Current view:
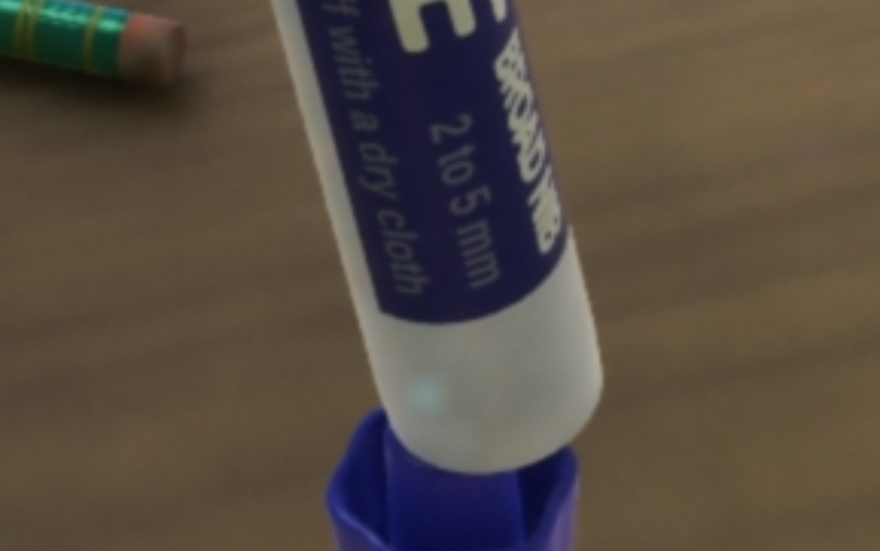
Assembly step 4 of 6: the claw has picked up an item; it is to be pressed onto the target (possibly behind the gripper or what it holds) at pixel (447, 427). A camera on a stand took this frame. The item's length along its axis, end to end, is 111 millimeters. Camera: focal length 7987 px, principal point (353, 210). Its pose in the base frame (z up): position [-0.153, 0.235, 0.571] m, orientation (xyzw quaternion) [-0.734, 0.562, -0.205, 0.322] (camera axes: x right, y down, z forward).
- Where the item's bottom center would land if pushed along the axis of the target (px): (496, 411)
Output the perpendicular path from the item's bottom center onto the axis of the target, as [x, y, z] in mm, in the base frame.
[-2.5, 3.2, 0.0]
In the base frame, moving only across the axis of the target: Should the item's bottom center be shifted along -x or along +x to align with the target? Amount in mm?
2.5 mm -x
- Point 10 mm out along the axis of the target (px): (440, 338)
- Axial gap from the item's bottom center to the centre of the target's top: 2.2 mm
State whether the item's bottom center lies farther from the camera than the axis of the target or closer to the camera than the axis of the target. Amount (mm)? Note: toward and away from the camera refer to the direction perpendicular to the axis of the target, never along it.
1.3 mm farther
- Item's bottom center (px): (494, 392)
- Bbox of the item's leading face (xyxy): [386, 310, 603, 475]
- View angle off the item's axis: 43.0°
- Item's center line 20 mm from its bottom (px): (449, 217)
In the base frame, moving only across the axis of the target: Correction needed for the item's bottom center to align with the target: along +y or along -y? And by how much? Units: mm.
3.2 mm +y
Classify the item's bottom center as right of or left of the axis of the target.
Right
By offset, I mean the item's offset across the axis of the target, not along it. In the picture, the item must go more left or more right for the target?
More left
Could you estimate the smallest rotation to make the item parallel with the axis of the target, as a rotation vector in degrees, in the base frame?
[6, 3, 0]
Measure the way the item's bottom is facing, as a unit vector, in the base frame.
[0.05, -0.11, -0.99]
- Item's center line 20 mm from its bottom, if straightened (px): (481, 210)
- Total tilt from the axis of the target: 7.2°
